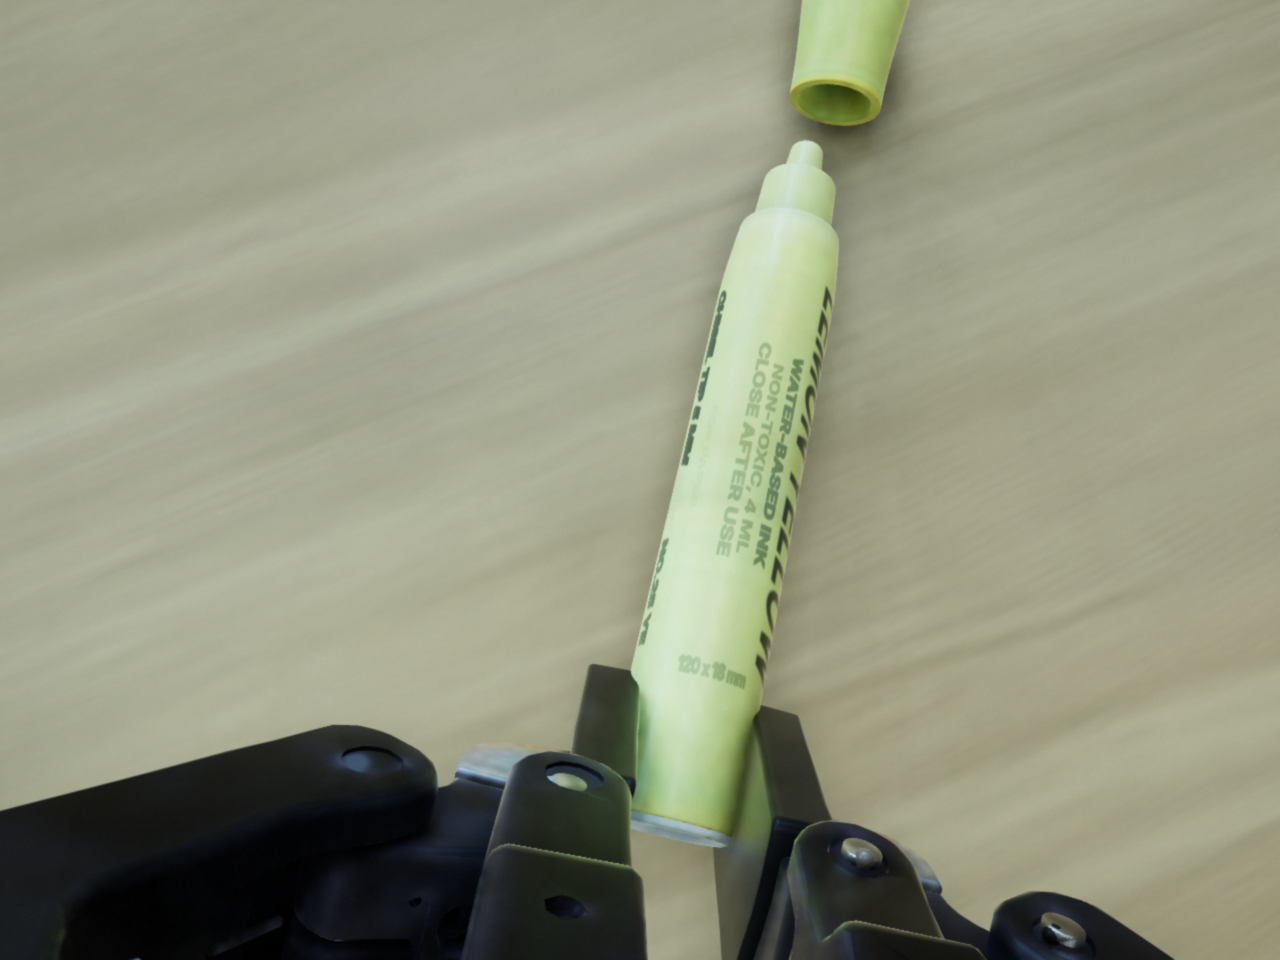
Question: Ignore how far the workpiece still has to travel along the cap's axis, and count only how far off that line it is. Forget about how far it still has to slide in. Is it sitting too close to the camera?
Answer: Yes
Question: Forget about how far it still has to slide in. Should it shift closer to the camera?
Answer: No
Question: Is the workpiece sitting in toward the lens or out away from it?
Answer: in
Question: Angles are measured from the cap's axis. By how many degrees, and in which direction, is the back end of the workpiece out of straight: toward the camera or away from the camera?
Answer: 13°, toward the camera
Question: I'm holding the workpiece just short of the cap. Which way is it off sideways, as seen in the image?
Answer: Left.
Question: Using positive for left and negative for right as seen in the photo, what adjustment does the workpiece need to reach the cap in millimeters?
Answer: -3.0 mm
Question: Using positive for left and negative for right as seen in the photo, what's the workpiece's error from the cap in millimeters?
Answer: +3.0 mm
